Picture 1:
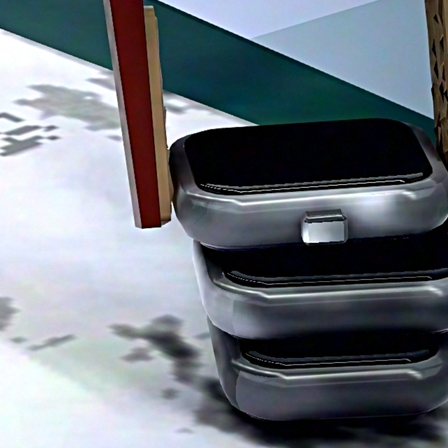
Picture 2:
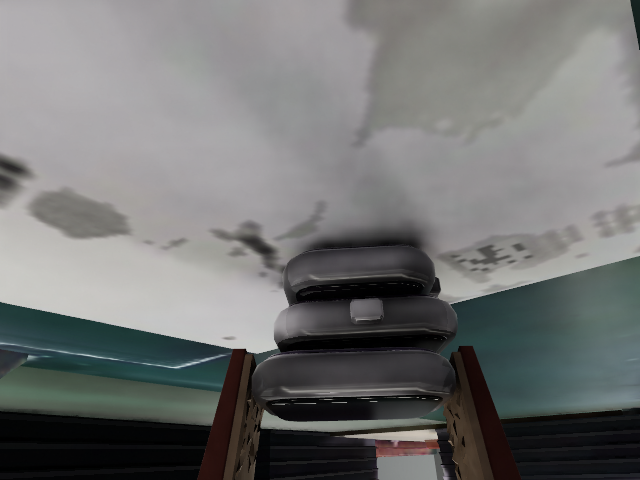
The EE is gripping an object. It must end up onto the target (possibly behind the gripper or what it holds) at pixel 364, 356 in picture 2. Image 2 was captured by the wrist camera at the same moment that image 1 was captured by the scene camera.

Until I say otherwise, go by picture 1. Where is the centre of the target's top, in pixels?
(333,240)

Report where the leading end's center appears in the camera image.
(307,222)

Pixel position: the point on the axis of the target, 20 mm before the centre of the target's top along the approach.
(334,140)

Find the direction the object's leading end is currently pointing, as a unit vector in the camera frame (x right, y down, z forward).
[0.05, 0.94, 0.33]

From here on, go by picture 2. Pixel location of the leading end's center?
(350,359)

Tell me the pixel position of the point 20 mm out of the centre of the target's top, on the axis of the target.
(370,430)

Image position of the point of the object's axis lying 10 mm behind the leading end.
(352,396)

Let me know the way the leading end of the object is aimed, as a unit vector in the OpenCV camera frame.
[-0.02, -0.87, 0.49]

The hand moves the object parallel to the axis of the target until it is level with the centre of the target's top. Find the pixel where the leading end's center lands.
(350,353)

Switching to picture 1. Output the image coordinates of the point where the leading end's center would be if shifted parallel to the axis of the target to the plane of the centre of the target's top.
(307,231)

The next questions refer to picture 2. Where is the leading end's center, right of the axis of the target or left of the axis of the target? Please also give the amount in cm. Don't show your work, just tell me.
0.4 cm left

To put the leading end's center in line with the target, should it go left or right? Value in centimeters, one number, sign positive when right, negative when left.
0.4

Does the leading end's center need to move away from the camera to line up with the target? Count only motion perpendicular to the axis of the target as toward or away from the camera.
Yes

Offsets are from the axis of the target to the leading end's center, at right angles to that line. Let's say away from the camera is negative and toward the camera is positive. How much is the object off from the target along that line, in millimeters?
+5 mm

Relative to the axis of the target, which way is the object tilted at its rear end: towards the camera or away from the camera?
Towards
